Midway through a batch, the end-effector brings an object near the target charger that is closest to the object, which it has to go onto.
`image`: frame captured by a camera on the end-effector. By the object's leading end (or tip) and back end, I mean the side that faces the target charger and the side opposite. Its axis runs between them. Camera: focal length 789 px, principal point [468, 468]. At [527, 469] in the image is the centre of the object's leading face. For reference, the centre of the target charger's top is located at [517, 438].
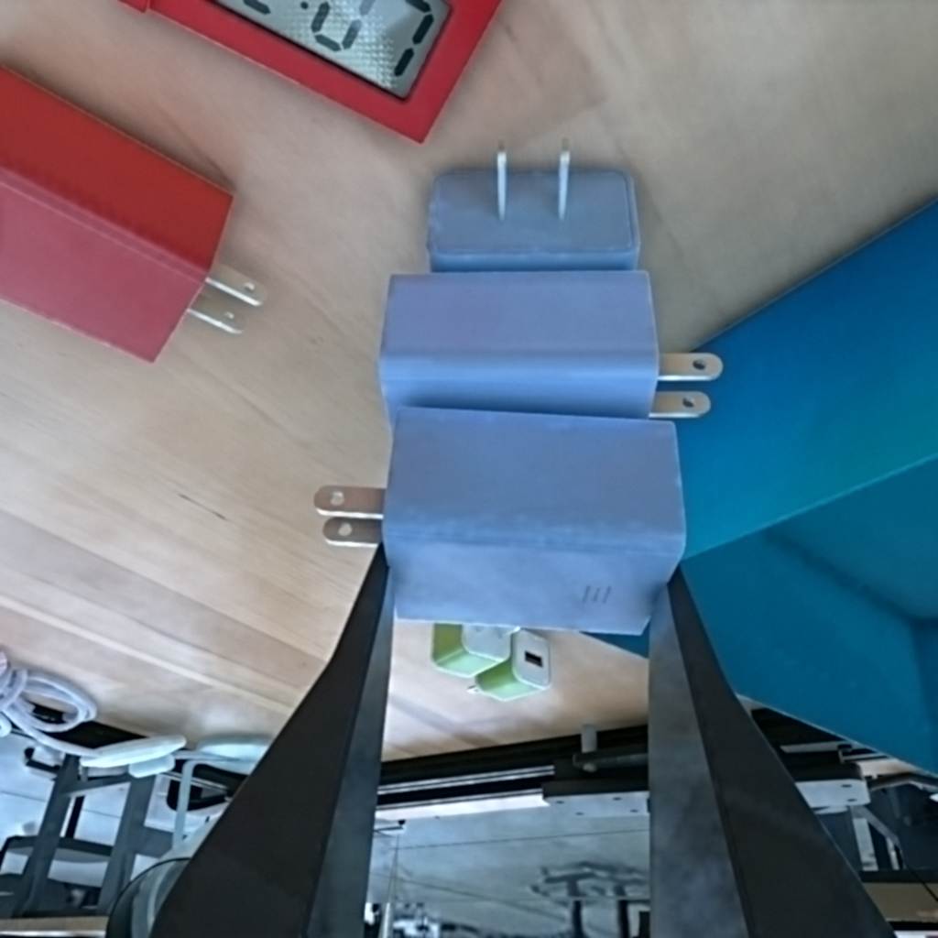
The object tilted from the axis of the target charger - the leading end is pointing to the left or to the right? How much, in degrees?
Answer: right, 1°

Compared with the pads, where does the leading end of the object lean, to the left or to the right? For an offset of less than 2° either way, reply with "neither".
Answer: neither

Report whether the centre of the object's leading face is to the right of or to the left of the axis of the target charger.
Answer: right

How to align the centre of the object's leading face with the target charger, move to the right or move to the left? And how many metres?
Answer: left, 0.0022 m

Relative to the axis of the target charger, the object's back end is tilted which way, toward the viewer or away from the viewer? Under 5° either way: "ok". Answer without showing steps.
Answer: ok

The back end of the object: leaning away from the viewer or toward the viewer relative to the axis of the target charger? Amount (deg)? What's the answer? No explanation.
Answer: away, 1°

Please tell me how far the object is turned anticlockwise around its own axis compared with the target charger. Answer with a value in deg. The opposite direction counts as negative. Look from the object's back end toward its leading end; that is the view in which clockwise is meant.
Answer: -4

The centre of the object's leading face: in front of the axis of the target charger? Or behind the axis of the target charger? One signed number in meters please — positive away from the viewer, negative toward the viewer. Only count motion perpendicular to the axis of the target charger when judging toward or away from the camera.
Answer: 0.0074

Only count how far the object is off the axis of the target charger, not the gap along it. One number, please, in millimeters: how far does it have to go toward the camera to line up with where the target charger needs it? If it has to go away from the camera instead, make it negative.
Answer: +7.4 mm
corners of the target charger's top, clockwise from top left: [376, 372], [661, 371], [633, 492], [402, 491]
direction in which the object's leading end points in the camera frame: [0.06, -0.83, 0.55]
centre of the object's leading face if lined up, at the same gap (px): [517, 449]
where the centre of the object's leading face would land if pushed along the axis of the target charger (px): [527, 458]
